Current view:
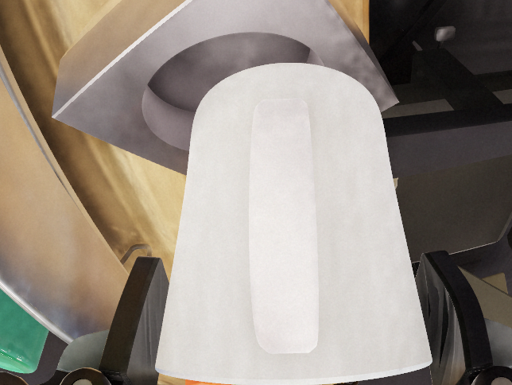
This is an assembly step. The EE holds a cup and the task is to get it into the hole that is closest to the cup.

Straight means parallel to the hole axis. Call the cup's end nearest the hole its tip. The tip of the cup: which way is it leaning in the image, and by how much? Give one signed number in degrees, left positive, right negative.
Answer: -13°
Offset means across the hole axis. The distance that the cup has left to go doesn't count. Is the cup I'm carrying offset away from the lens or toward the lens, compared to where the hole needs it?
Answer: It's offset away from the lens.
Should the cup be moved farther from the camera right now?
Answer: No
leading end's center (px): (287, 119)
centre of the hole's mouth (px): (237, 103)
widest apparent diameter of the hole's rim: 188 px
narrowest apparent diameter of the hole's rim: 117 px
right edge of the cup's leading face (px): (375, 112)
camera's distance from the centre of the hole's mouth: 14.0 cm
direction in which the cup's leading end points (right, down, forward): [-0.01, -0.82, 0.58]
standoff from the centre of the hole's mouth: 9.3 mm
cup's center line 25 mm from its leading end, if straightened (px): (306, 182)
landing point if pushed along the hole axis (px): (280, 99)
